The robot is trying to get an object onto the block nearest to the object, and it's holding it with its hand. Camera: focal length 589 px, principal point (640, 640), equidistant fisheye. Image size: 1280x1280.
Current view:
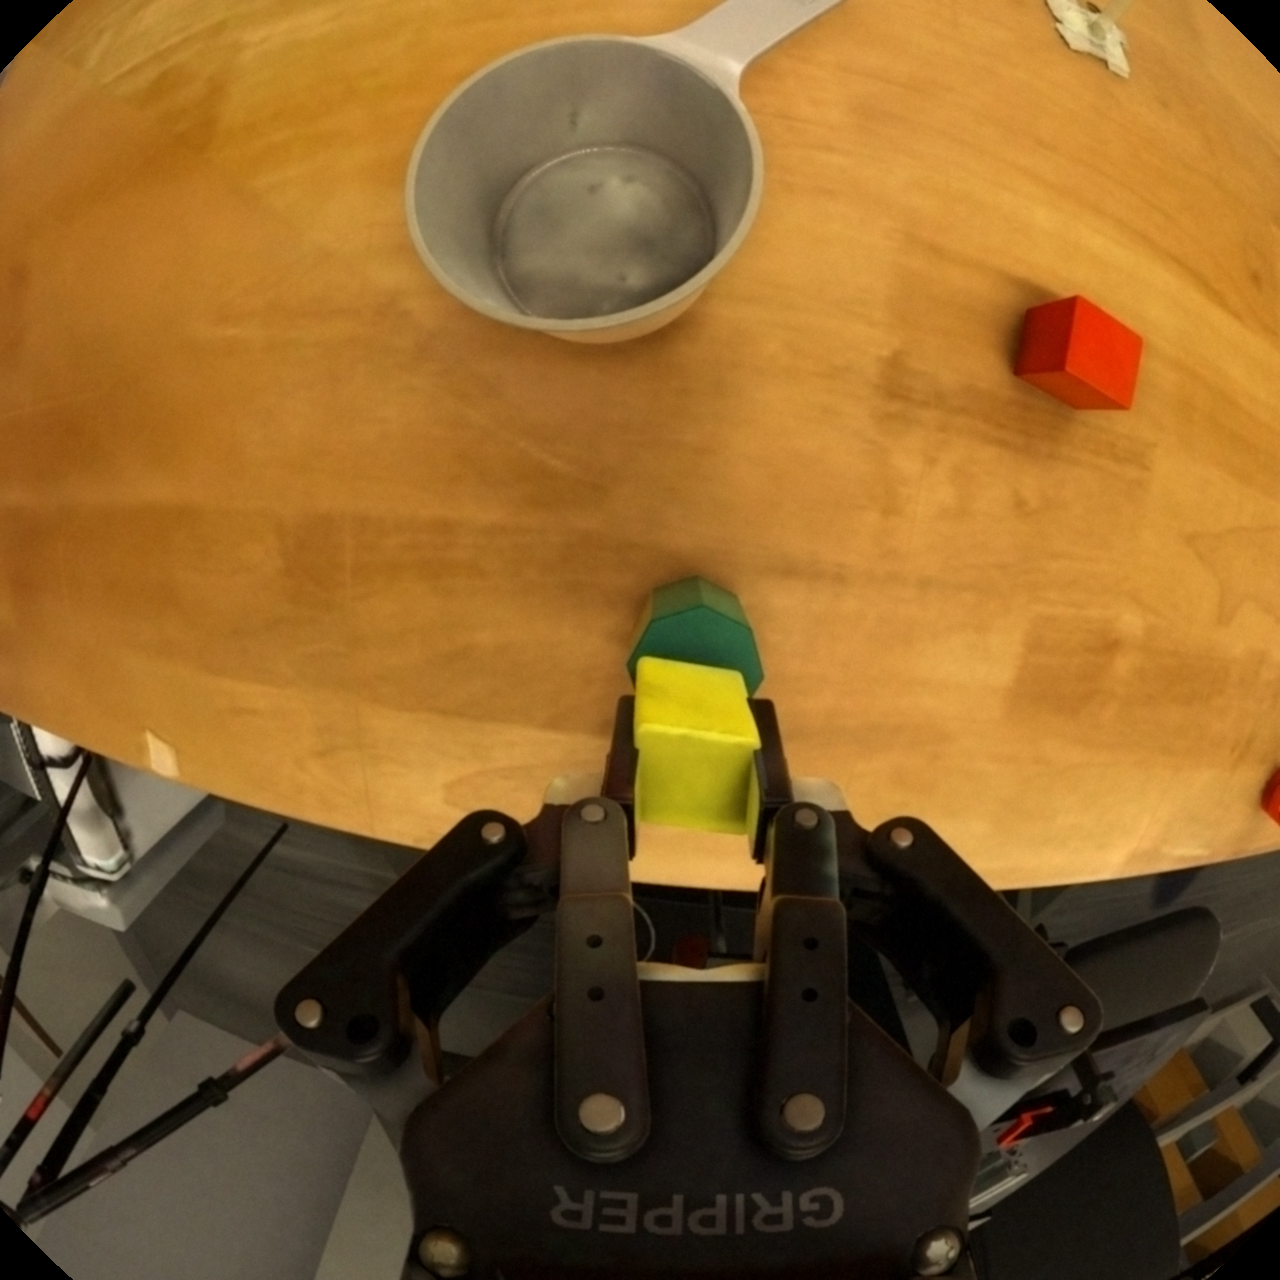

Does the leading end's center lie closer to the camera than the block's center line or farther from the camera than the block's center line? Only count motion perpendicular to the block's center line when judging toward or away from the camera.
Farther

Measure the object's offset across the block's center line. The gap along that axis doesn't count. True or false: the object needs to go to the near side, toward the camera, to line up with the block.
True

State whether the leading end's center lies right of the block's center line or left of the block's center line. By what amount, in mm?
3 mm left

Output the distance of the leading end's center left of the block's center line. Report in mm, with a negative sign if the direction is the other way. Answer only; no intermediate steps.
3

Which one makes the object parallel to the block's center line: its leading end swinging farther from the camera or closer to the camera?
Farther

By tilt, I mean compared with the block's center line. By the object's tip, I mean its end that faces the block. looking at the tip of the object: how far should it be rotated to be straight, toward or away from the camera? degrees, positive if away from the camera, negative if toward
+5°

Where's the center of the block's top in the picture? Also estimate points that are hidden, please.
(696, 672)

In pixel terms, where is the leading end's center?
(689, 709)

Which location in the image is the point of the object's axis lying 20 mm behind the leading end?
(692, 750)

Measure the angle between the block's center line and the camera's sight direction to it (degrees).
23

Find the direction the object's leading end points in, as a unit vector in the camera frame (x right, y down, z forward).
[0.03, -0.41, 0.91]

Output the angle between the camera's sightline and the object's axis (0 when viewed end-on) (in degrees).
31

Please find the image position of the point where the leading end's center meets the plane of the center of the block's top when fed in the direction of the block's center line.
(688, 696)
